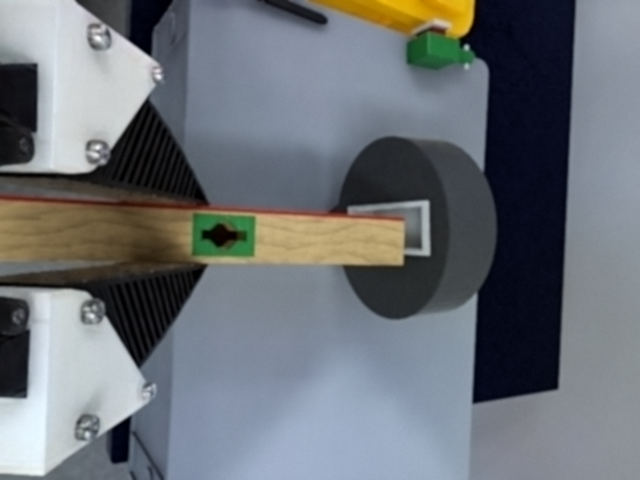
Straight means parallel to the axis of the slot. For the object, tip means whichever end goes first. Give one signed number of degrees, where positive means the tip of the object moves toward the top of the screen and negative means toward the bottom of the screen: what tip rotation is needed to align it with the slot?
4.0
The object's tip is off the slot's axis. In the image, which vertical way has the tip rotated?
Down
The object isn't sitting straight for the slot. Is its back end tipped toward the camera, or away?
Away
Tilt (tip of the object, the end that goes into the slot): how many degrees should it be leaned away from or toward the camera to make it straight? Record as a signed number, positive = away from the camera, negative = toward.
5.8°
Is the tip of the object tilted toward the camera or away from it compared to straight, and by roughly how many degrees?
Toward the camera, 5.8°
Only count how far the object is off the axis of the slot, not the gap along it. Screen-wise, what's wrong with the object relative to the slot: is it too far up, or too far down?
It's too far down on the screen.
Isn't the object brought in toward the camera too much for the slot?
Yes
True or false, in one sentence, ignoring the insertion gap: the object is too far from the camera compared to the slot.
False, it is not too far from the camera.
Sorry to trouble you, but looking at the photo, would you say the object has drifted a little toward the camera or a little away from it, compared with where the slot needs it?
toward
